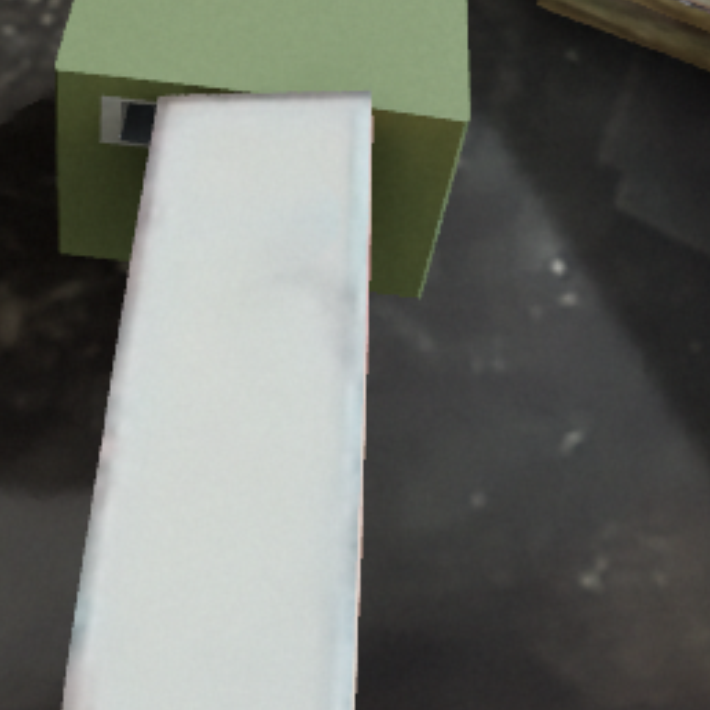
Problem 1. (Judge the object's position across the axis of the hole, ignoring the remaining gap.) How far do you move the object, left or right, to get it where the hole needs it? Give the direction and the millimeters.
5 mm left

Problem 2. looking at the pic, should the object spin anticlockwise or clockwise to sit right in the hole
clockwise

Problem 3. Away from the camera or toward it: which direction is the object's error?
Toward the camera.

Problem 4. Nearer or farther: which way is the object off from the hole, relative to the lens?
Nearer
